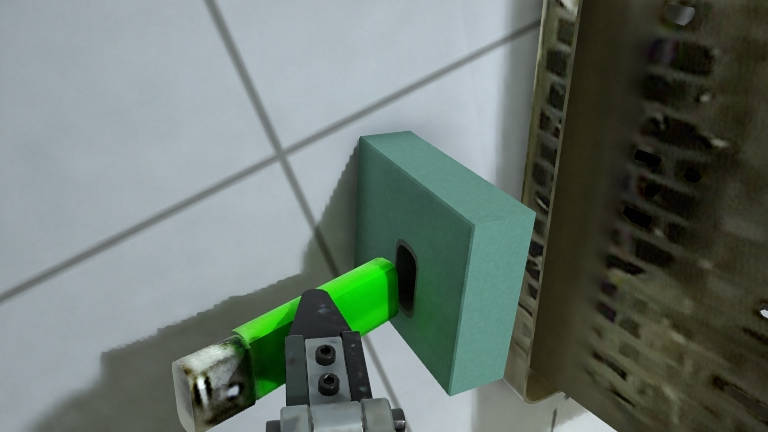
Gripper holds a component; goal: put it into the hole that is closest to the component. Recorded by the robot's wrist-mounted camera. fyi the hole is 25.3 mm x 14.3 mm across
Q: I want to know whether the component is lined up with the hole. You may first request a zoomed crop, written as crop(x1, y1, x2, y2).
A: crop(140, 52, 520, 432)
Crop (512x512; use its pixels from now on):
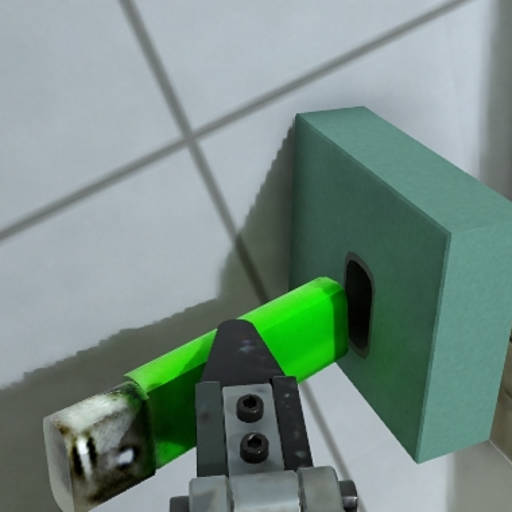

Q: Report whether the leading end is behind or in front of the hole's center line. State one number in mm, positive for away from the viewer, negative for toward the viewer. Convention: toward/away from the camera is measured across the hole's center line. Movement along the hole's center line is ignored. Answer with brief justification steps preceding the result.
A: Leading end at (332, 316), hole at (356, 305)
Gap along the axis ≈ 5.6 mm
Pushed straight in, it lands at (350, 312)
Its miss has a component of 7.9 px away from the viewer
Scale that way ≈ 1.58 px/mm
Offset = 7.9 / 1.58 = 5.0 mm
=> 5.0

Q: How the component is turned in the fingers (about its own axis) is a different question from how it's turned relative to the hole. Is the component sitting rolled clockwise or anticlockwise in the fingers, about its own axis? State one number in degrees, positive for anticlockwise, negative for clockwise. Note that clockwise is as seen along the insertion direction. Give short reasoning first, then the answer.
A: Across its leading end, its midline runs from (331, 279) to (334, 352)
Square in the fingers, that would run from (335, 281) to (329, 349)
So it's rolled about 8° anticlockwise
=> 8

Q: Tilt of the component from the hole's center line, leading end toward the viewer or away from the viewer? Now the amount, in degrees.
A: away, 13°

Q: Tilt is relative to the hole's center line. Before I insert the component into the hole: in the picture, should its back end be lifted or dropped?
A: Lifted
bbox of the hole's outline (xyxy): [342, 259, 372, 351]
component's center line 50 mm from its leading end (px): (178, 396)
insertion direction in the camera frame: [0.89, -0.16, 0.43]
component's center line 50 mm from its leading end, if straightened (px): (152, 360)
